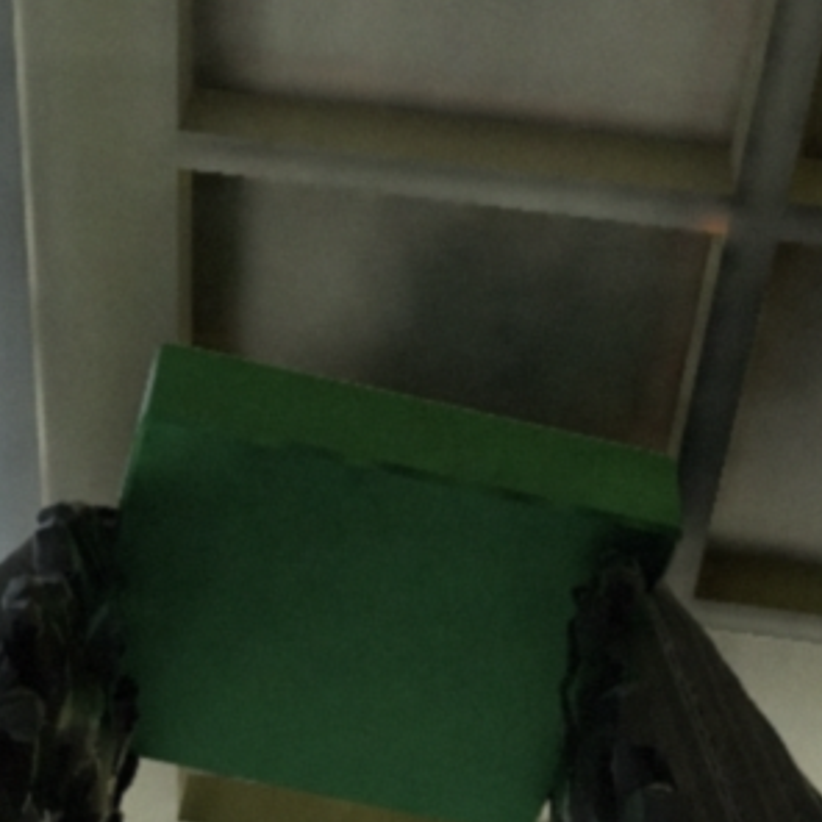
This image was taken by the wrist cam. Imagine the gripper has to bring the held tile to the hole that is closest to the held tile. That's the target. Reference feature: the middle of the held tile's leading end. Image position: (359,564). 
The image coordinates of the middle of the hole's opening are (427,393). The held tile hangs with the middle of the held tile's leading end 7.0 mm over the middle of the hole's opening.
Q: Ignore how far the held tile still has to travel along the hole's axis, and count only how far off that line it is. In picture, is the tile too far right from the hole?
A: No

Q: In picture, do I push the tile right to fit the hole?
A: Yes

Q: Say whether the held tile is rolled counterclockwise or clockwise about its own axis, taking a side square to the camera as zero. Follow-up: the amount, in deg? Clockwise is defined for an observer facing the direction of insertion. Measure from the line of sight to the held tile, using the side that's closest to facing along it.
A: Clockwise, 10°

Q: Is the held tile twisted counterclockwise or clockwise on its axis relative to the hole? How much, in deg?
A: Clockwise, 11°

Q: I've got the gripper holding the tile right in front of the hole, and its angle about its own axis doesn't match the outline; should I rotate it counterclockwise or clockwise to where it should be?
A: Rotate it 11° counterclockwise.

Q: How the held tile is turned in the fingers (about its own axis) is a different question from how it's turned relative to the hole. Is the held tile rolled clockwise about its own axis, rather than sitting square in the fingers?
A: Yes

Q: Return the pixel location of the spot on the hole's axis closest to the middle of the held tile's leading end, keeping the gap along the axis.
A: (413,500)

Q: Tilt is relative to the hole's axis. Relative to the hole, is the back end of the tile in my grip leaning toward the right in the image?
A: Yes

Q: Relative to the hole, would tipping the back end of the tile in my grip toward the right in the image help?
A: No

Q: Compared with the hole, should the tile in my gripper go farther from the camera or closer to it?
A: It should go closer to the camera.

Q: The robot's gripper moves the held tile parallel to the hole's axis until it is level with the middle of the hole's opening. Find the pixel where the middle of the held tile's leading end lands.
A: (376,457)

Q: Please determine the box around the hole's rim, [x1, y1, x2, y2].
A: [172, 162, 728, 596]
